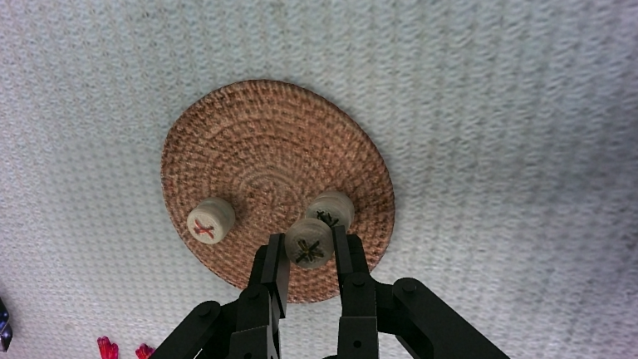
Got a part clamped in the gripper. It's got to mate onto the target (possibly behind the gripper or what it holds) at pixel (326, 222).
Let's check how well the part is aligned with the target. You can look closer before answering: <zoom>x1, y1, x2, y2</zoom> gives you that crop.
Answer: <zoom>280, 180, 380, 280</zoom>
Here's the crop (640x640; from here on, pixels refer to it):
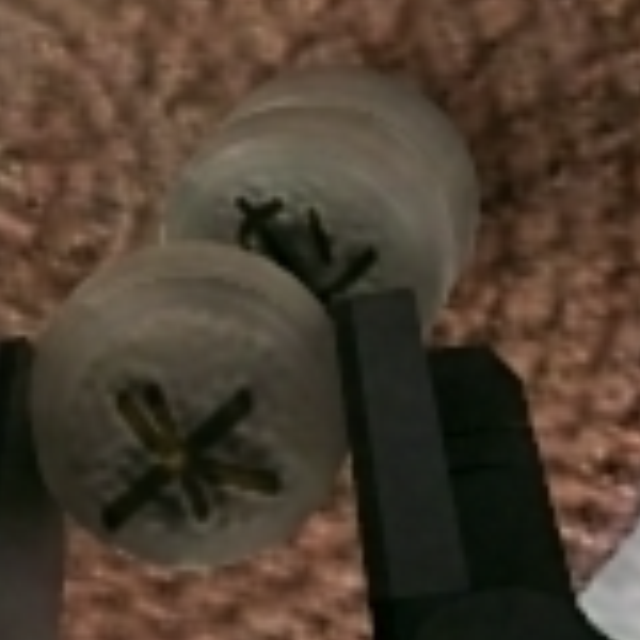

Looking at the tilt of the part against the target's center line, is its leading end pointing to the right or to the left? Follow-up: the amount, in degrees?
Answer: Left, 7°

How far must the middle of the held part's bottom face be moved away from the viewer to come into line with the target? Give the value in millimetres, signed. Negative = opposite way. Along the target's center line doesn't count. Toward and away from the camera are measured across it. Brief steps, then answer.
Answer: Leading end at (193, 383), target at (297, 273)
Gap along the axis ≈ 14.2 mm
Pushed straight on, it lands at (231, 294)
Its miss has a component of 44.0 px away from the viewer
Scale that way ≈ 9.48 px/mm
Offset = 44.0 / 9.48 = 4.6 mm
Answer: -4.6

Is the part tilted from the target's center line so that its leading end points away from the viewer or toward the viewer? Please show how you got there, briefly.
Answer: Leading end at (193, 383)
10 mm back along its center line: (188, 432)
If it were straight, that would be at (162, 453)
The difference has a component of 26.6 px toward the viewer
At about 10.2 px/mm, that's 26.6 / 10.2 = 2.6 mm
Its back end leans asin(2.6 / 10) = 15° that way, so its leading end points away from the viewer
Answer: Away

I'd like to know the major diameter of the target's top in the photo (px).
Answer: 290 px

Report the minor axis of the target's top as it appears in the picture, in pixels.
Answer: 241 px

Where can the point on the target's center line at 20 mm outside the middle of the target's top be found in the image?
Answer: (247, 402)

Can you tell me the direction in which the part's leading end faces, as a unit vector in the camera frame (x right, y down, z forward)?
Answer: [0.01, -0.20, 0.98]
